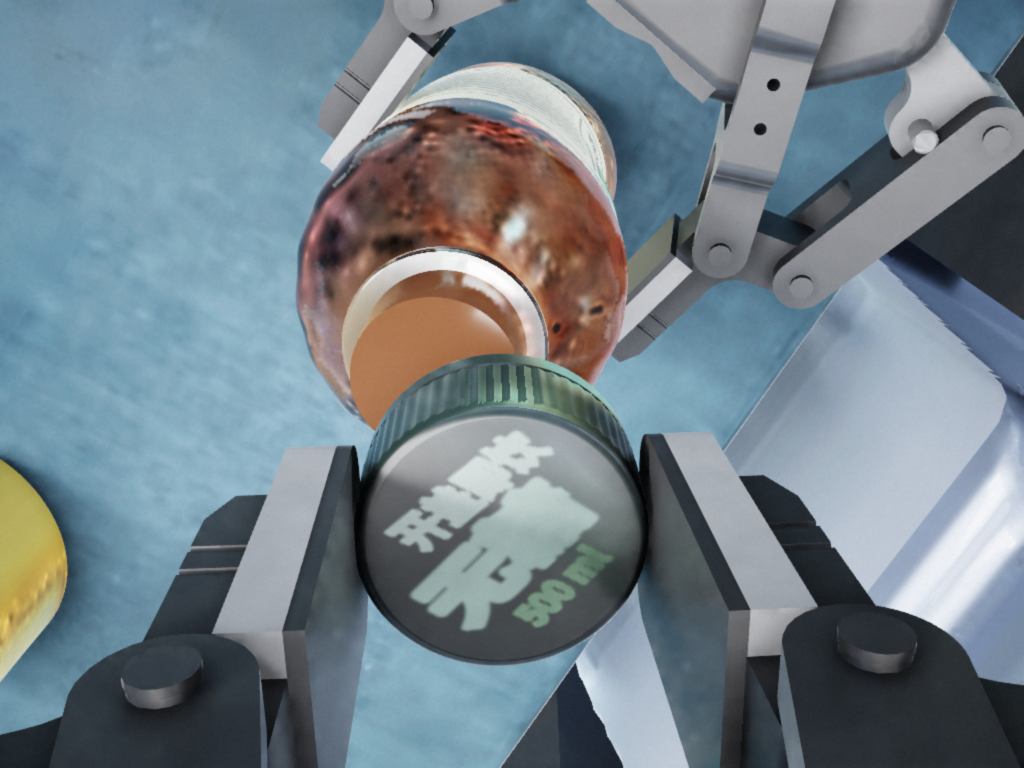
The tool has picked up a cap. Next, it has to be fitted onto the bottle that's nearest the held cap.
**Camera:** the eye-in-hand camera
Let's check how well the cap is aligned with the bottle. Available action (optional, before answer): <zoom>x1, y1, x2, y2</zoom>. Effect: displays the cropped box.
<zoom>230, 190, 800, 760</zoom>
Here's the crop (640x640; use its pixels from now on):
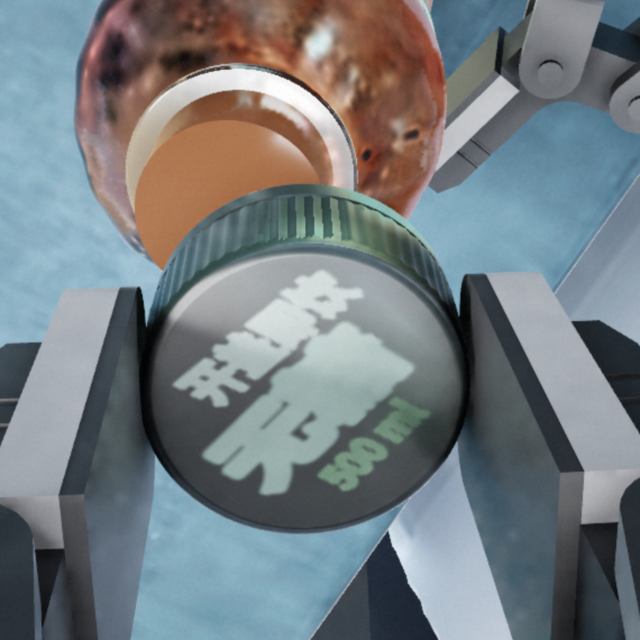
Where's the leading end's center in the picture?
x=302, y=325
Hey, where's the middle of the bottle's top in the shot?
x=230, y=212
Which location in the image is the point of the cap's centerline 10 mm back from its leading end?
x=307, y=370
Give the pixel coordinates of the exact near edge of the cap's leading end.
x=324, y=183
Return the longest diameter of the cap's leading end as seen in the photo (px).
301
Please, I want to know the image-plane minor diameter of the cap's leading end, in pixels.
272
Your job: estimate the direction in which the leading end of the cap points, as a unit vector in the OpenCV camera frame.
[-0.05, -0.34, 0.94]
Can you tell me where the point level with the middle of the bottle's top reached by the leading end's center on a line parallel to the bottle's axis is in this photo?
x=309, y=204
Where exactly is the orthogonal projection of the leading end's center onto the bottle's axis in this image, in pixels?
x=202, y=335
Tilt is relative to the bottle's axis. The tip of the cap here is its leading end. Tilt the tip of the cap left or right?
Right
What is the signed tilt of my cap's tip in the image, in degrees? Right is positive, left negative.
-4°
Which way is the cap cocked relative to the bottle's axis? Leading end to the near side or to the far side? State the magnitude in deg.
1 degree to the far side
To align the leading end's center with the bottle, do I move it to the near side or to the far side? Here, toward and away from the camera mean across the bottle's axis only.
Far side
